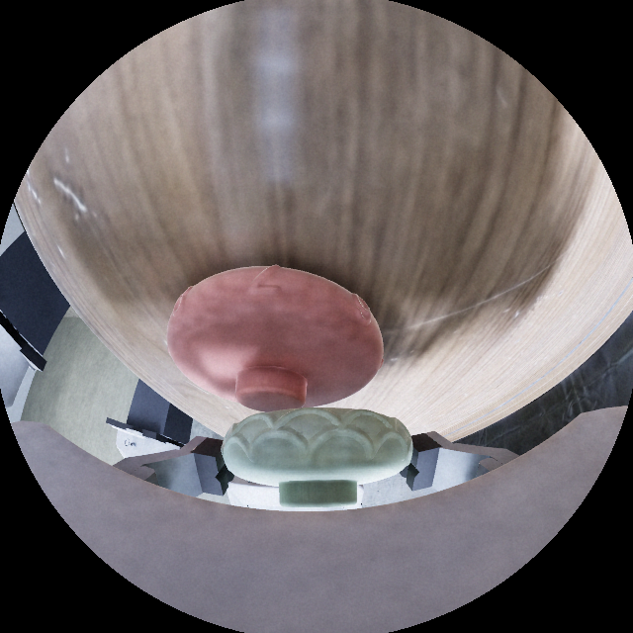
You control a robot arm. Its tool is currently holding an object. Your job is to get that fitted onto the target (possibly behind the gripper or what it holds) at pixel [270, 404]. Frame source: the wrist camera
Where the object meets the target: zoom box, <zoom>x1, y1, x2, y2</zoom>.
<zoom>140, 320, 440, 620</zoom>
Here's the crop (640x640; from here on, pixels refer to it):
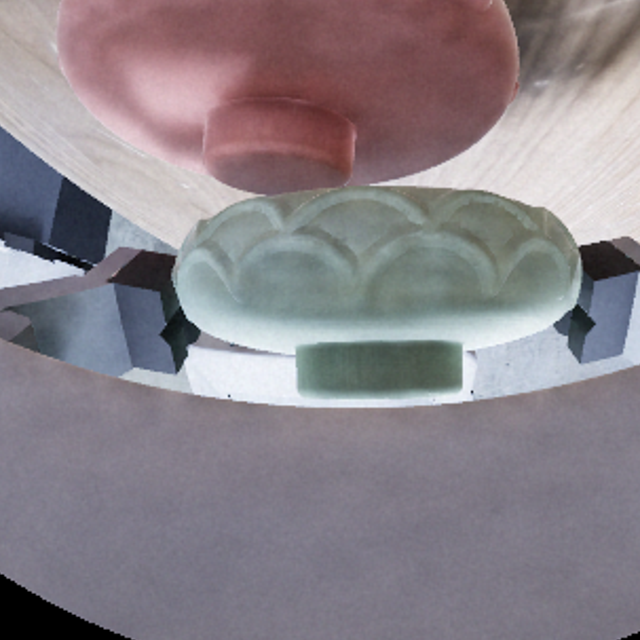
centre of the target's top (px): (276, 178)
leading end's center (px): (376, 252)
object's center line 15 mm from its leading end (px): (378, 333)
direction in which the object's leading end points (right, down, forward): [-0.02, -0.66, 0.76]
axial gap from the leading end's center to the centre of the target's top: 11.1 mm
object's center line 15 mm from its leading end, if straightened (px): (379, 334)
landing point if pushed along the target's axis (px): (374, 194)

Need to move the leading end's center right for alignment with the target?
no

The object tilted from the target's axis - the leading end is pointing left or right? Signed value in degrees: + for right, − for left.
1

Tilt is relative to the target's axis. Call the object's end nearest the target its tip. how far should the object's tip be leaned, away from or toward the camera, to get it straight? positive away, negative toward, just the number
-8°

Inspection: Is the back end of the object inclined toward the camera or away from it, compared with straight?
The back end is inclined 8° toward the camera.

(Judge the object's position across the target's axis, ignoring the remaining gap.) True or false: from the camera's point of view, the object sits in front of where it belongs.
False

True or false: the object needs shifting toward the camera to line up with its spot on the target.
True
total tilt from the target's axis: 8°
